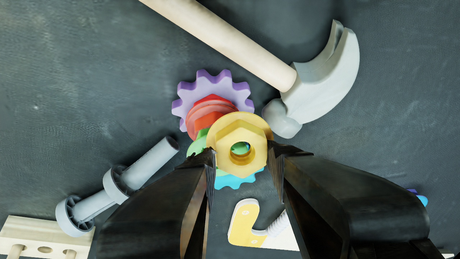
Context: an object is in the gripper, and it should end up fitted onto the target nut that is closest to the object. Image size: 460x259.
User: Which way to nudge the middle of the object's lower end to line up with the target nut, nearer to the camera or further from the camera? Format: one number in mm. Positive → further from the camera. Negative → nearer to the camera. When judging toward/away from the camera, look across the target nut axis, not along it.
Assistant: 15.4
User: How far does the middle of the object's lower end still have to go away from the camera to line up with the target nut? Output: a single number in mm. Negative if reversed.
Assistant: 15.4
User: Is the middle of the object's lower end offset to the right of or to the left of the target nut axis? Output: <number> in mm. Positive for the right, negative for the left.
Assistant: 12.6
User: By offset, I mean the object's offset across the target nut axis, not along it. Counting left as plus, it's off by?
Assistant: -12.6 mm
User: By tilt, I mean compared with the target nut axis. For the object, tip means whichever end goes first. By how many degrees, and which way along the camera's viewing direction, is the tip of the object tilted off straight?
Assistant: 19.3° away from the camera
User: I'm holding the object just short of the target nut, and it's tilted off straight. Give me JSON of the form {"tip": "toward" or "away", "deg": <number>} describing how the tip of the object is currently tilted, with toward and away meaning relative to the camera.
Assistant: {"tip": "away", "deg": 19.3}
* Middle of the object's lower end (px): (239, 142)
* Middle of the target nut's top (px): (217, 157)
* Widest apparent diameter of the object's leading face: 68 px
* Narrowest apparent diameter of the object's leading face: 61 px
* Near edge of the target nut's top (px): (214, 134)
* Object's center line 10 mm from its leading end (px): (241, 151)
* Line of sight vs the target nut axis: 46.8°
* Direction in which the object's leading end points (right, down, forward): [-0.05, -0.38, 0.92]
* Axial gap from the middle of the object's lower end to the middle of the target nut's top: 6.6 mm
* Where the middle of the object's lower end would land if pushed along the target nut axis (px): (238, 134)
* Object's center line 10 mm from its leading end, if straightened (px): (242, 157)
